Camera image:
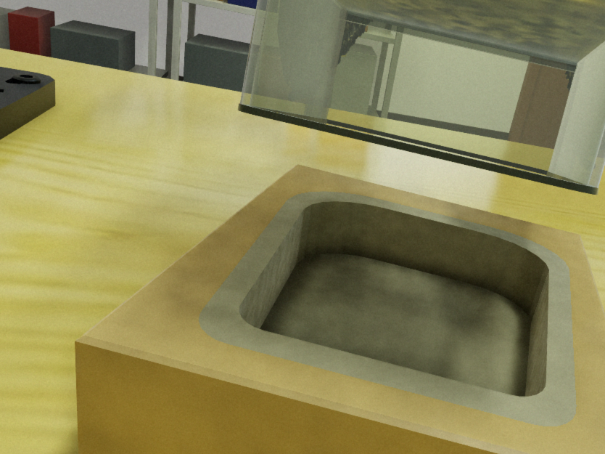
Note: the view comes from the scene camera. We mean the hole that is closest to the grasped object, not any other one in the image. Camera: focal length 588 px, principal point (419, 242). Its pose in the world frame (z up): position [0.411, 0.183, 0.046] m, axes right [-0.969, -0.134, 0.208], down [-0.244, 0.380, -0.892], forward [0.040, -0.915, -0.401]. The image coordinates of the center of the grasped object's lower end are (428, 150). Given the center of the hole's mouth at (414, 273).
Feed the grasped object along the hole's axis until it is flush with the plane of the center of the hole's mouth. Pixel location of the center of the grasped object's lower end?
(400, 278)
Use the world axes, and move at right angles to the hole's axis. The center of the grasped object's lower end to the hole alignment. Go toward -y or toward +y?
-y
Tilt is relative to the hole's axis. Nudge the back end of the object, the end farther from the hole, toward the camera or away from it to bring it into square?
Toward the camera
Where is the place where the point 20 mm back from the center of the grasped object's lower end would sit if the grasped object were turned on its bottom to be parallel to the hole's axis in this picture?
(456, 29)
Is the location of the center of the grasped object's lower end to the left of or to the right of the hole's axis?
left
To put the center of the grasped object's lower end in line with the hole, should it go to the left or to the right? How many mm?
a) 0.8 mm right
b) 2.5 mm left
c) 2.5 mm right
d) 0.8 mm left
c
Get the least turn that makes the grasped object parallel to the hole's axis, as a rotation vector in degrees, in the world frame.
[-13, -1, 0]
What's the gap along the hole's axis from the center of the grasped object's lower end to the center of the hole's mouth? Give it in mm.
25.4 mm
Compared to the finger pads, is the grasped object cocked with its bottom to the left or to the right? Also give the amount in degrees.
left, 1°
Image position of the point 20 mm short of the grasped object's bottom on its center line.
(456, 31)
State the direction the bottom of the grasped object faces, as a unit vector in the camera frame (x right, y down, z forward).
[-0.22, 0.96, 0.18]
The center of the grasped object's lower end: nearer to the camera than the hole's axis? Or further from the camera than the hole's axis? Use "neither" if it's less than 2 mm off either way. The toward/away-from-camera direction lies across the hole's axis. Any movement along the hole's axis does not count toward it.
nearer
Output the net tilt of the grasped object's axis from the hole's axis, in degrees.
13°
